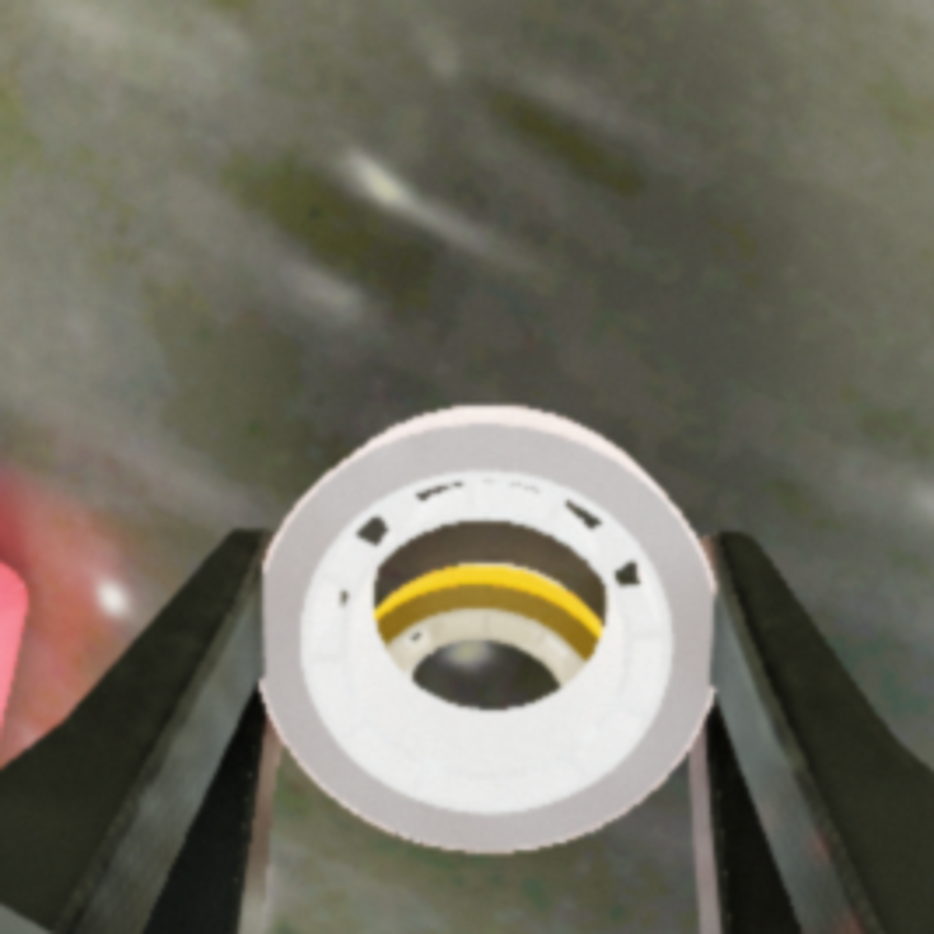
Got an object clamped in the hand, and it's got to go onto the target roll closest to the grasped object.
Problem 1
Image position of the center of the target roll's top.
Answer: (480, 722)

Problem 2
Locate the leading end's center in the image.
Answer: (490, 603)

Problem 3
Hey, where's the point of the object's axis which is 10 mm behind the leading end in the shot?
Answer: (487, 629)

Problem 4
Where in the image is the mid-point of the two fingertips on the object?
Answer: (489, 571)

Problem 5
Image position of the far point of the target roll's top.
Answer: (460, 850)

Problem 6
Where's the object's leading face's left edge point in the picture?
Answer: (290, 570)

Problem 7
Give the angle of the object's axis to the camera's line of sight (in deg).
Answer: 15.2

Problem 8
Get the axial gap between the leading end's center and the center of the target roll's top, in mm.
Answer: 32.0

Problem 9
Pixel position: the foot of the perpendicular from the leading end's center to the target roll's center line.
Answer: (467, 813)

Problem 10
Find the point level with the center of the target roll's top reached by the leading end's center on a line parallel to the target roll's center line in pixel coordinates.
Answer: (498, 551)

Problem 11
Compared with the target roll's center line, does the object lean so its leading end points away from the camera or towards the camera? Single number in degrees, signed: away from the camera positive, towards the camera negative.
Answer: -1.6

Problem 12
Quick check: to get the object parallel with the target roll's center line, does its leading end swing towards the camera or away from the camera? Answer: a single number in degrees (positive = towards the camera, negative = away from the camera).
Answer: -1.6

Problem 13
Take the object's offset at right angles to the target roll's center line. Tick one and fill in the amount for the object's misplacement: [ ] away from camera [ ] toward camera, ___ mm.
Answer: Toward camera, 25.7 mm
